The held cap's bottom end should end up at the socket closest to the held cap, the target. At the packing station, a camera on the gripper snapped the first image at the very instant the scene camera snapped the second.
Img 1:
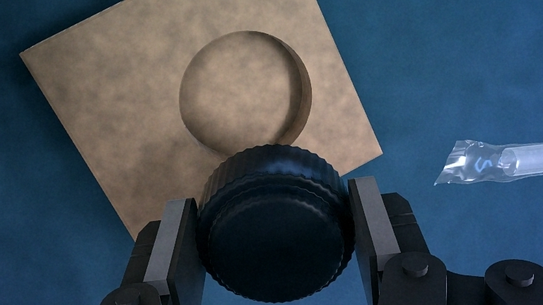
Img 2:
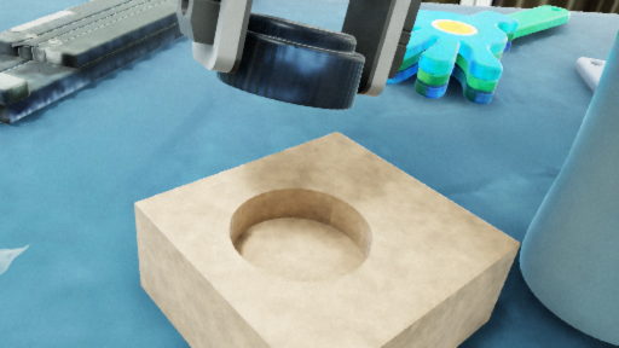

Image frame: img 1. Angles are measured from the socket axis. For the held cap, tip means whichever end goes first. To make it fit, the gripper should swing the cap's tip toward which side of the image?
Left

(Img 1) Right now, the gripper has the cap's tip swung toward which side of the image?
Right

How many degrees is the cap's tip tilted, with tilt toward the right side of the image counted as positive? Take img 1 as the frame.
12°

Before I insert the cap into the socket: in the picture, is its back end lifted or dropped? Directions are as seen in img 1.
Dropped

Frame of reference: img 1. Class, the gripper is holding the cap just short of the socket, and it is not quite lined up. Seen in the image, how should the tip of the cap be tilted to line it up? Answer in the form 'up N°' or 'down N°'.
down 14°

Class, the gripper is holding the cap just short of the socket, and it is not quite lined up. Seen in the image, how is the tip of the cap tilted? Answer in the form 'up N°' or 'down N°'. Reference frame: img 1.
up 14°

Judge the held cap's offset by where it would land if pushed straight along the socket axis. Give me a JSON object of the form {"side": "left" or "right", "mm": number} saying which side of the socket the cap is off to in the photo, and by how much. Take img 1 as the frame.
{"side": "right", "mm": 1.6}

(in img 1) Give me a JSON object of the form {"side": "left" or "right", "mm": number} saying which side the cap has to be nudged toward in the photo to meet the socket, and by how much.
{"side": "left", "mm": 1.6}

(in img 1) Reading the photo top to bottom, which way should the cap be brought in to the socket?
Toward the top
